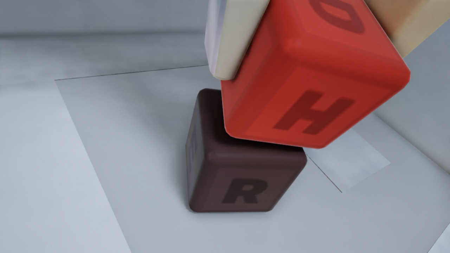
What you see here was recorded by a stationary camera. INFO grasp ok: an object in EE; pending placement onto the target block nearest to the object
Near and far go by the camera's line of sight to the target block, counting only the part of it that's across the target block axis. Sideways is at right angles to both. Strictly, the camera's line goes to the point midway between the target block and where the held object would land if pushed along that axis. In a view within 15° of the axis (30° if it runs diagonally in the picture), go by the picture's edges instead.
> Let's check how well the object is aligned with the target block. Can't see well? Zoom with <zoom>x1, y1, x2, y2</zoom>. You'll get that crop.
<zoom>120, 0, 360, 240</zoom>
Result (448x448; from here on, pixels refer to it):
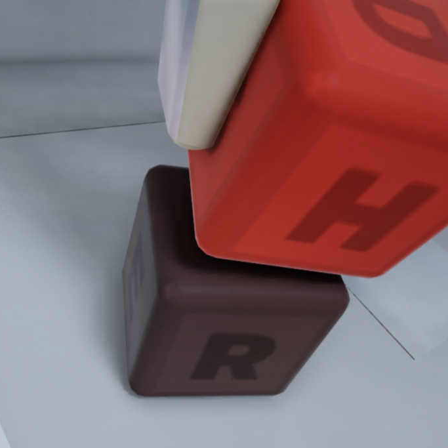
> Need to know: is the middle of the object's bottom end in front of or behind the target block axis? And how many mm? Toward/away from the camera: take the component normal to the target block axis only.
3.2 mm behind
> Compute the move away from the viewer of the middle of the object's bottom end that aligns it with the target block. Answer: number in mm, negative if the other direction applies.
-3.2
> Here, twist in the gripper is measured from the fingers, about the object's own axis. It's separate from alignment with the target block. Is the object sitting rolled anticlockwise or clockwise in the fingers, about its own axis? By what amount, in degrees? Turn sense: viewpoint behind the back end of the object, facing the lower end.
1.2° clockwise
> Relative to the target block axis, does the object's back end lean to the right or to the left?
Right
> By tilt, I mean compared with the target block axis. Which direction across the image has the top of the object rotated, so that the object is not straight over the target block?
Right
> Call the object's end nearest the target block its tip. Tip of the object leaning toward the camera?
No
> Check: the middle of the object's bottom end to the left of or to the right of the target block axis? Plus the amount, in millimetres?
2.2 mm right
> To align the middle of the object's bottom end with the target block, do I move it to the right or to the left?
Left
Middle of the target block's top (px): (246, 223)
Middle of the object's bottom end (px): (273, 192)
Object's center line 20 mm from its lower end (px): (338, 108)
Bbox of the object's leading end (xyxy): [180, 108, 375, 284]
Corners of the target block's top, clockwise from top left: (151, 158), (300, 177), (356, 297), (169, 287)
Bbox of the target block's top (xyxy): [151, 158, 356, 297]
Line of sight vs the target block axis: 52.0°
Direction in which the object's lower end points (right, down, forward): [-0.35, 0.55, 0.76]
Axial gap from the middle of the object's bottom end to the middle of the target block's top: 6.3 mm
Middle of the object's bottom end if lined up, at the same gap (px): (257, 196)
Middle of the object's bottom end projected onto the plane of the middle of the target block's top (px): (261, 218)
